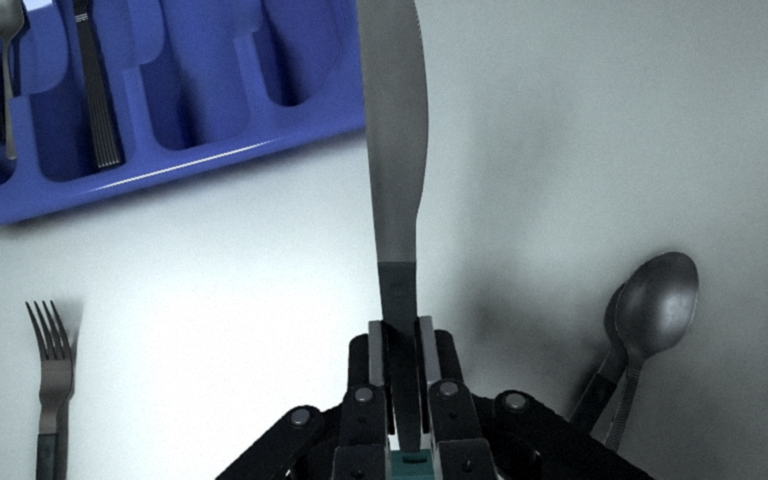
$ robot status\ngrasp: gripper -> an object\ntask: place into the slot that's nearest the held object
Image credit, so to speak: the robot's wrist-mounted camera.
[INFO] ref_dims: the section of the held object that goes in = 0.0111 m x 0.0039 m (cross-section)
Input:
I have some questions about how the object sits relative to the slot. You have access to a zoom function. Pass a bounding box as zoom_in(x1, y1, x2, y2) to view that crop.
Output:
zoom_in(350, 380, 450, 480)
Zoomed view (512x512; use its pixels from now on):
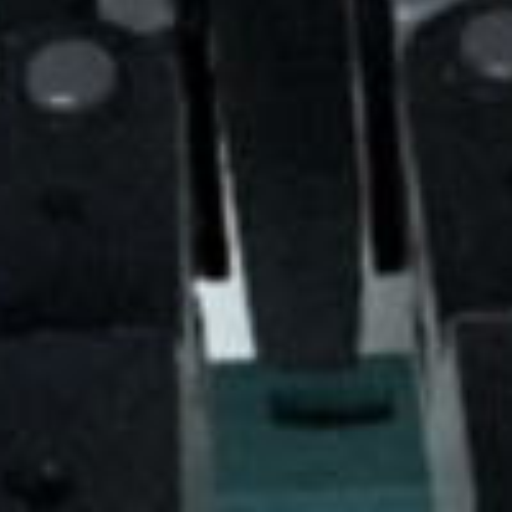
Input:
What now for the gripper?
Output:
Swing the object's tail end 9° away from the viewer, pivoting on its leading end. Twist it 5° anticlockwise, as seen from its tail end. Shift the object 2 mm to the right. Then slide it straight in.
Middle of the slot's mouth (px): (331,407)
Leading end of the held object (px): (308,363)
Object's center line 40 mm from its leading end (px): (291,87)
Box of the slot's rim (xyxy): [267, 384, 395, 428]
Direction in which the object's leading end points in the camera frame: [0.07, 0.82, 0.57]
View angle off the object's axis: 31°
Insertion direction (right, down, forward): [0.07, 0.90, 0.43]
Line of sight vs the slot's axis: 40°
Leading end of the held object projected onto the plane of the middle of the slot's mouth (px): (311,404)
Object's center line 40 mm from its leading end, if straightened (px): (286,27)
